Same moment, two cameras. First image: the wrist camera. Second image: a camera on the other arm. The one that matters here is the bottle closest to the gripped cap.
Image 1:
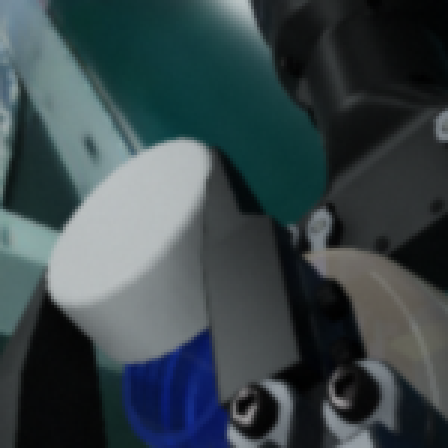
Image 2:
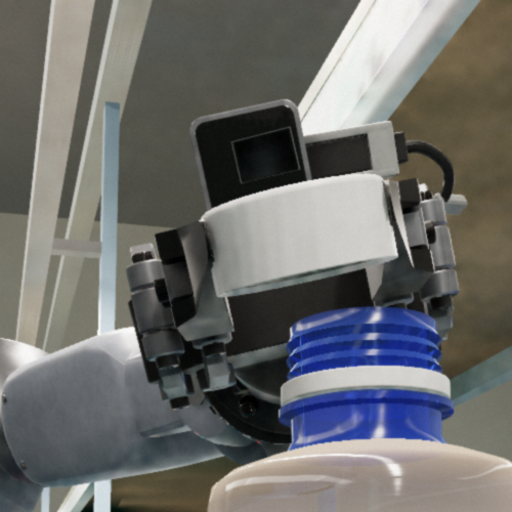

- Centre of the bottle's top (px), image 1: (178, 356)
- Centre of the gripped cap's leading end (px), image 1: (179, 273)
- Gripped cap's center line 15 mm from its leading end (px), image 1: (125, 215)
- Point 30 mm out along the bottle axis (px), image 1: (44, 295)
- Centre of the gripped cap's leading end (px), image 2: (307, 277)
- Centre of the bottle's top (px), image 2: (363, 328)
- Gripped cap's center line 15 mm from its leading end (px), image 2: (291, 197)
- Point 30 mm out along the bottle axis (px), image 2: (359, 180)
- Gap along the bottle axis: 8.5 mm
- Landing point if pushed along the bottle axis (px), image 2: (308, 320)
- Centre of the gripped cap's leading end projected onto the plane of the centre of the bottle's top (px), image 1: (214, 291)
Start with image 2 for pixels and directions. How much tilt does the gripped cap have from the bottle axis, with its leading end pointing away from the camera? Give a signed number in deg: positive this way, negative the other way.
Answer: 15.6
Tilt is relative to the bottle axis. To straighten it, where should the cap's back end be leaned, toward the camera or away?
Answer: It should be leaned away from the camera.
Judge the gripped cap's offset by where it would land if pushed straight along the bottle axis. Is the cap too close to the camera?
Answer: Yes.
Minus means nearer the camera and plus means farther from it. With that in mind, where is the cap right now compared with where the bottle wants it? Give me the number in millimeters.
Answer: -6.6 mm
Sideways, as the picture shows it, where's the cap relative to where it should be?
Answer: Too far left
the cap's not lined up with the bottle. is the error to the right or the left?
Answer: to the left
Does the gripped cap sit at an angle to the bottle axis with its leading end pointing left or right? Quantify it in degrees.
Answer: Right, 10.0°
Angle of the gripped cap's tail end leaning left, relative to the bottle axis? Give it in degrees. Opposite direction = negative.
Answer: 10.0
